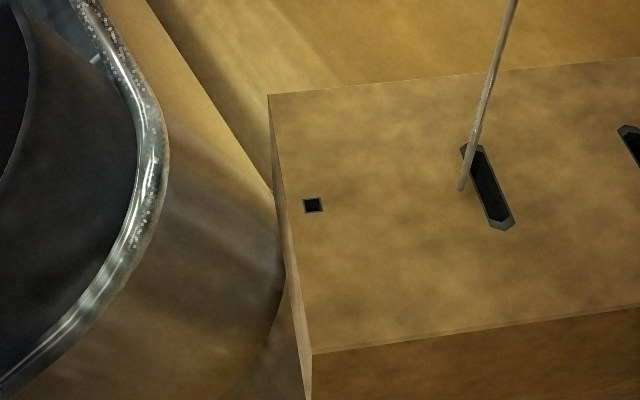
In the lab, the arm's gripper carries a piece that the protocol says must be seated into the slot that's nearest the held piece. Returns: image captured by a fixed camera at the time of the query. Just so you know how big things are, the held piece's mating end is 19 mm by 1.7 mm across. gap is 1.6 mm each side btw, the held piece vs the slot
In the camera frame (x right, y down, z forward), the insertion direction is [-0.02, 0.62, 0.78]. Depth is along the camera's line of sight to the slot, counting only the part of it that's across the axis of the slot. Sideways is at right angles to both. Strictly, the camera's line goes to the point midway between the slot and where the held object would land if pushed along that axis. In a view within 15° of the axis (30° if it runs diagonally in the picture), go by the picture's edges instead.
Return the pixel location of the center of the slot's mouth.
[486, 184]
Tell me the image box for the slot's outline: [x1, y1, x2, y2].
[465, 149, 508, 222]
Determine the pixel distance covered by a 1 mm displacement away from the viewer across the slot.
3.2
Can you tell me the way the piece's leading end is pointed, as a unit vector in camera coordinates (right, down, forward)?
[-0.03, 0.62, 0.79]
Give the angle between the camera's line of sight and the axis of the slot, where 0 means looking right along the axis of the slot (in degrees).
42.1
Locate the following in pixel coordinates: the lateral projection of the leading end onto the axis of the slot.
[487, 181]
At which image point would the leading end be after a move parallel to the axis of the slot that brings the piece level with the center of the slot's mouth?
[465, 168]
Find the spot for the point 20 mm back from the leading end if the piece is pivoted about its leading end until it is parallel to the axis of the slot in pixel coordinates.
[483, 102]
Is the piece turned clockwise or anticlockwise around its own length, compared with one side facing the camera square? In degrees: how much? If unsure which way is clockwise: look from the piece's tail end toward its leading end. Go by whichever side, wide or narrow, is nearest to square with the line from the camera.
2.5° anticlockwise
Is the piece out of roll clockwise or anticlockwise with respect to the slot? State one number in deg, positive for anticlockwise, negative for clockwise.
-26.7
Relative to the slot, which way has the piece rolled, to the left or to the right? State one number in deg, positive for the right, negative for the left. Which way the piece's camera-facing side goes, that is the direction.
-26.7
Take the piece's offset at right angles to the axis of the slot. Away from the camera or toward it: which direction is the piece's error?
Away from the camera.
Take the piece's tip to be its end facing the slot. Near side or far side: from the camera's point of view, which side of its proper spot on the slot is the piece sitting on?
Far side
